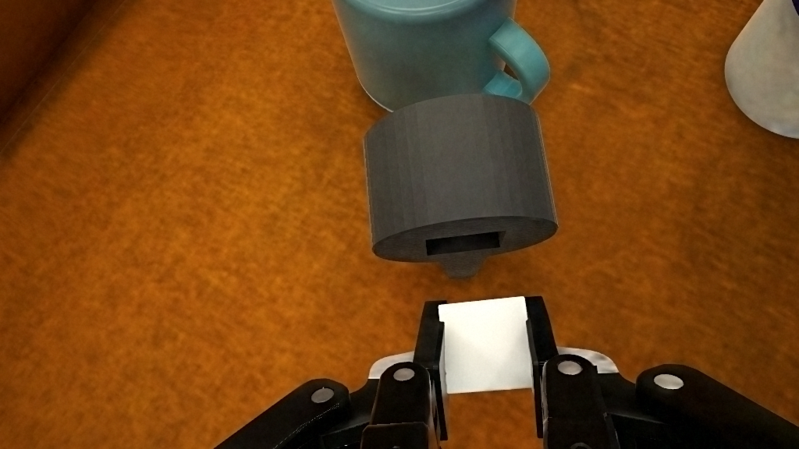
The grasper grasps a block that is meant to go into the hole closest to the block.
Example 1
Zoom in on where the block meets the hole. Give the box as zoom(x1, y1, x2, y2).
zoom(390, 180, 640, 430)
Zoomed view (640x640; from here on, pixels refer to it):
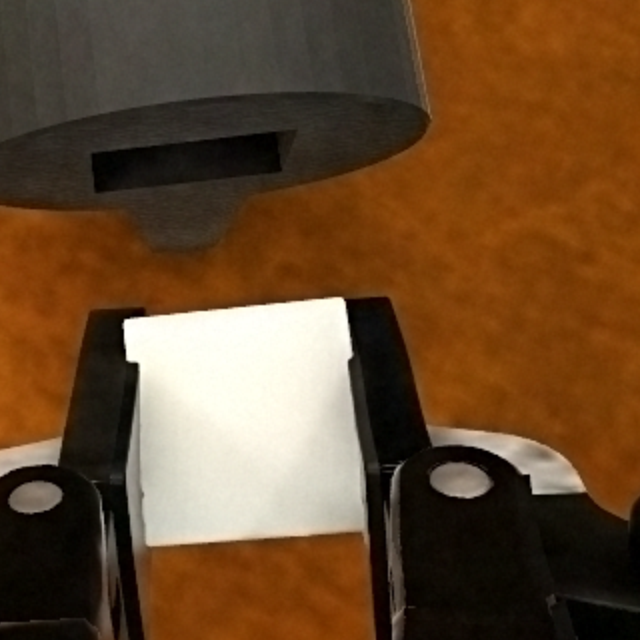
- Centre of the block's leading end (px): [237, 318]
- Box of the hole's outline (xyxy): [82, 128, 298, 193]
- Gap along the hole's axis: 19.9 mm

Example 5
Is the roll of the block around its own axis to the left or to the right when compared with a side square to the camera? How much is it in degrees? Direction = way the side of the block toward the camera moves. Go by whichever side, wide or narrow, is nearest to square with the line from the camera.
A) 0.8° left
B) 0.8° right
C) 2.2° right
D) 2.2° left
D
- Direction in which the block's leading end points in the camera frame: [-0.08, -0.96, 0.26]
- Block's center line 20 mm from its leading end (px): [258, 492]

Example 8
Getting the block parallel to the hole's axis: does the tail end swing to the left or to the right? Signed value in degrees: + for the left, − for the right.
-0.7
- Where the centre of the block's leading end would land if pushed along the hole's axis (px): [215, 155]

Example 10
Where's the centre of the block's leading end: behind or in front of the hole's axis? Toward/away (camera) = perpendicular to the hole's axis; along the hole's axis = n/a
In front

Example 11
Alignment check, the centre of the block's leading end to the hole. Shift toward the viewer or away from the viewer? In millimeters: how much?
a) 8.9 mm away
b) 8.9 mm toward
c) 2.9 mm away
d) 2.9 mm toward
c
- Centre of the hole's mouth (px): [188, 163]
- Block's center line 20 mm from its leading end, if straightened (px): [260, 492]
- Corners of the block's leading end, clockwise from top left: [122, 319], [344, 296], [339, 317], [147, 336]

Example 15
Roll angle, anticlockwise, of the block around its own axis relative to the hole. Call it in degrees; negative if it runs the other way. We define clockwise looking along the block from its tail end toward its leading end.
5.3
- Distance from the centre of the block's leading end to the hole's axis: 4.4 mm
